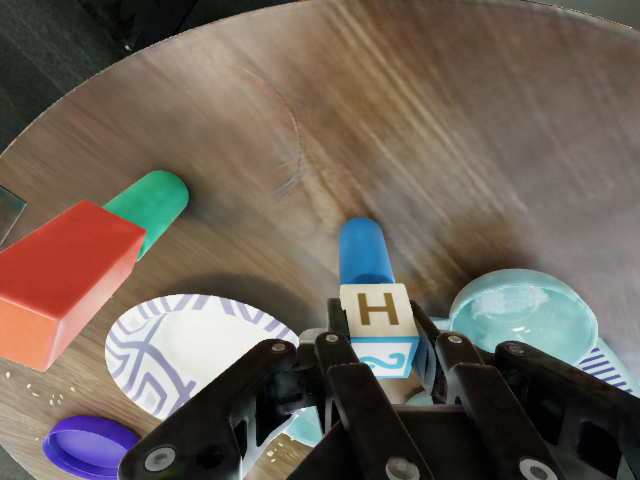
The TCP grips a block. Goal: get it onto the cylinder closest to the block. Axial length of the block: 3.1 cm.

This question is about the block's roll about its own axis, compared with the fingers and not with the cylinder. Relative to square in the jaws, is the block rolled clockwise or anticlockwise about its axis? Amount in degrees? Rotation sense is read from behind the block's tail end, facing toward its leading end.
2 degrees anticlockwise
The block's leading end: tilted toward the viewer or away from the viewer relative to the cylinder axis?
toward
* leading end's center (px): (369, 304)
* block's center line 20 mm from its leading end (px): (375, 338)
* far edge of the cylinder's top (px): (371, 317)
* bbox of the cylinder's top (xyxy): [339, 272, 397, 317]
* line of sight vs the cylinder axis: 40 degrees
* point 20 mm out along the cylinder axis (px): (372, 324)
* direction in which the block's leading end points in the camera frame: [-0.02, -0.62, 0.79]
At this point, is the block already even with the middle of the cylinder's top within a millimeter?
no
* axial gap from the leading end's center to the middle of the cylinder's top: 6.2 mm
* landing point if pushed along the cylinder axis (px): (368, 295)
